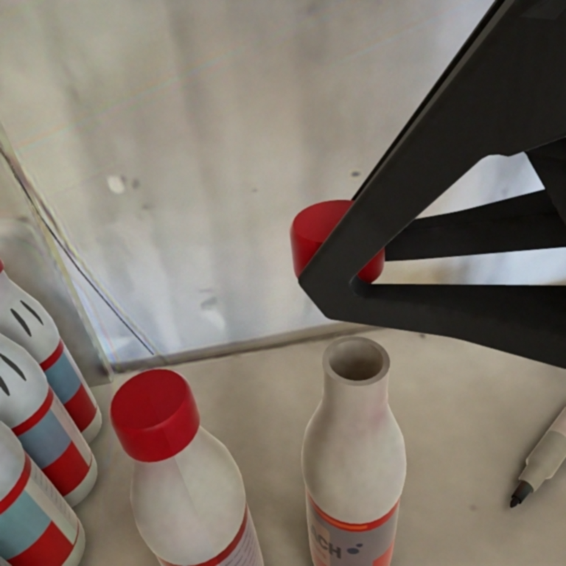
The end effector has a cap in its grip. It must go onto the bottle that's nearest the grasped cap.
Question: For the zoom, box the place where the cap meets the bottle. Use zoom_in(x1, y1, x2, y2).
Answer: zoom_in(220, 200, 450, 430)
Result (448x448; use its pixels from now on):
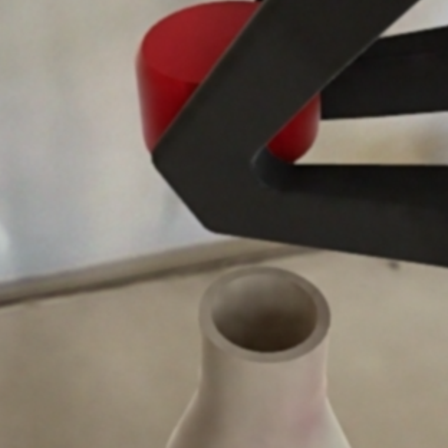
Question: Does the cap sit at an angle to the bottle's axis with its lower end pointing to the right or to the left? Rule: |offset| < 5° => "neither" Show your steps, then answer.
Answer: Lower end at (229, 126)
10 mm back along its center line: (225, 66)
If it were straight, that would be at (229, 66)
The difference has a component of 3.6 px to the left
At about 7.4 px/mm, that's 3.6 / 7.4 = 0.5 mm
Its top leans asin(0.5 / 10) = 3° that way, so its lower end points to the right
Answer: neither
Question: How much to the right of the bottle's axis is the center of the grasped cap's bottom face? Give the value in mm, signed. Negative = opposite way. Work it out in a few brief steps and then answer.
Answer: Lower end at (229, 126), bottle at (263, 311)
Gap along the axis ≈ 33.6 mm
Pushed straight on, it lands at (230, 292)
Its miss has a component of 33.8 px to the left
Scale that way ≈ 6.13 px/mm
Offset = 33.8 / 6.13 = 5.5 mm
Answer: -5.5
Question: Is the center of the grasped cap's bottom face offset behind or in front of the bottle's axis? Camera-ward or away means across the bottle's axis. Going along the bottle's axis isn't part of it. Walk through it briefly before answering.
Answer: Lower end at (229, 126), bottle at (263, 311)
Gap along the axis ≈ 33.6 mm
Pushed straight on, it lands at (230, 292)
Its miss has a component of 17.8 px away from the viewer
Scale that way ≈ 4.43 px/mm
Offset = 17.8 / 4.43 = 4.0 mm
Answer: Behind
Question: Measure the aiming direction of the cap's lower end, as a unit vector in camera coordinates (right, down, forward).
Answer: [0.13, 0.79, 0.60]
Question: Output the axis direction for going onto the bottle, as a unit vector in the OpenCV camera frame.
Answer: [0.08, 0.80, 0.59]
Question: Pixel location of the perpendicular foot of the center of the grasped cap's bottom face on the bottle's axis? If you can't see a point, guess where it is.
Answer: (268, 143)
